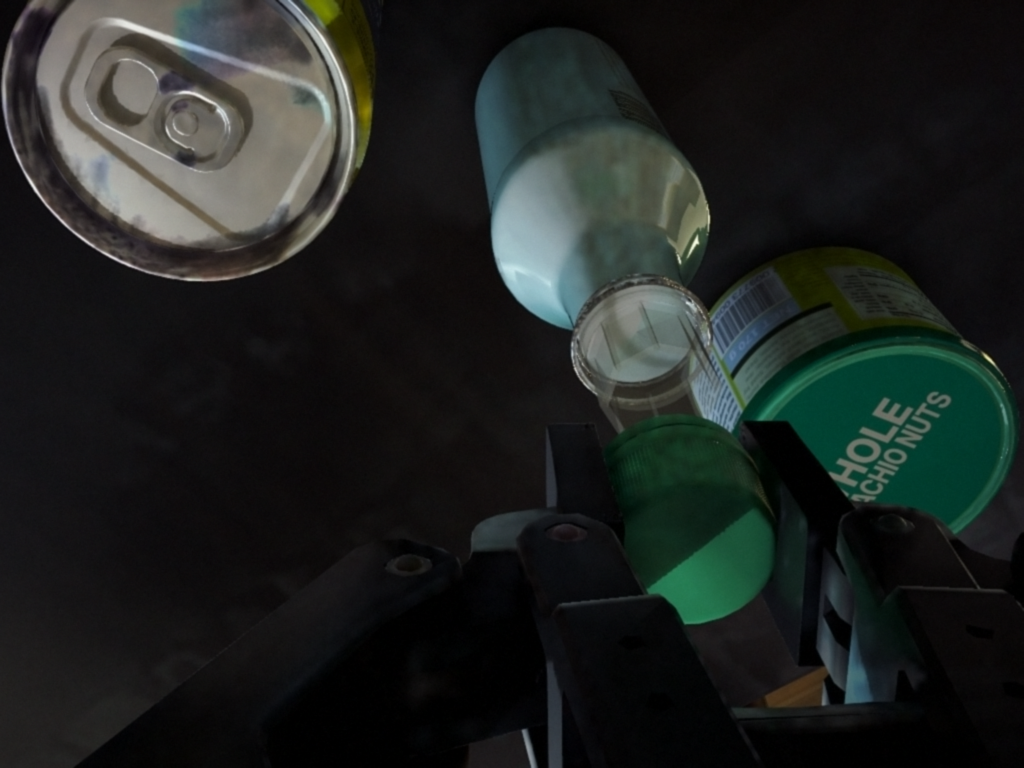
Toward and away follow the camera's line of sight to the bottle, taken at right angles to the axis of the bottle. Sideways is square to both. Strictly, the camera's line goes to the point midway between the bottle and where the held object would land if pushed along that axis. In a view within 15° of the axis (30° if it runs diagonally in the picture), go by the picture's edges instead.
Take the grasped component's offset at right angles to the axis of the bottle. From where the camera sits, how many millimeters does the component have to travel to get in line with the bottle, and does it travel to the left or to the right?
3.3 mm, to the right
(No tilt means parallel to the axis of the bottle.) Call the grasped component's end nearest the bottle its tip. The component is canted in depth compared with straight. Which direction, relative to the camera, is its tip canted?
Away from the camera
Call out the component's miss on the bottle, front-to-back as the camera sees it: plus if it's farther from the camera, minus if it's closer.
+1.9 mm
